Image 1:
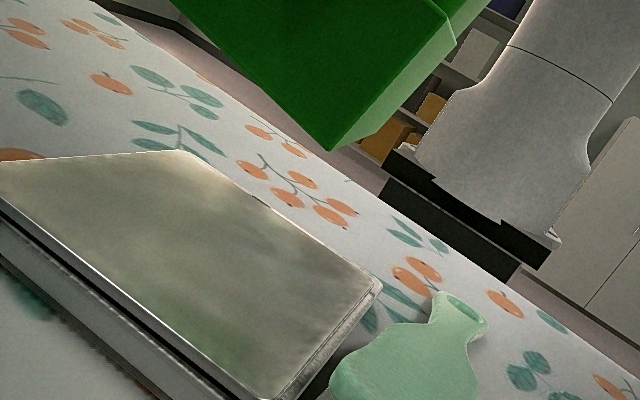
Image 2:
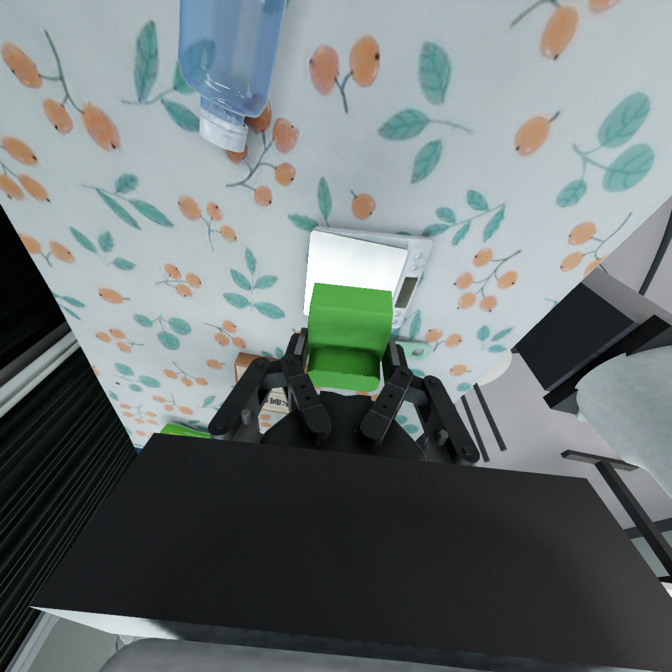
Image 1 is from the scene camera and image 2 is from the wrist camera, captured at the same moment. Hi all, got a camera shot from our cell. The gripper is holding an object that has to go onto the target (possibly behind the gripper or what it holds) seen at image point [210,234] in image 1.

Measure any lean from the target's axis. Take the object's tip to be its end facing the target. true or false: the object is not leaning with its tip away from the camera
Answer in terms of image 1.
false
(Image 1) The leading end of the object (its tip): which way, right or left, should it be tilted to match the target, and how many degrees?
Right, 11.5°
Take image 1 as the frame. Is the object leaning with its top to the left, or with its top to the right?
Top to the right
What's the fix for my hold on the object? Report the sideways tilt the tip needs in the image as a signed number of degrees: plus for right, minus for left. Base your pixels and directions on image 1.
11.5°
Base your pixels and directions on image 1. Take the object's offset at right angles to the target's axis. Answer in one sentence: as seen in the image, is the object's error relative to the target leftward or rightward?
Its error is leftward.
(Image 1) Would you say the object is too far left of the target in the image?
Yes
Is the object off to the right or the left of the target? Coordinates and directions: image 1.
It's off to the left.
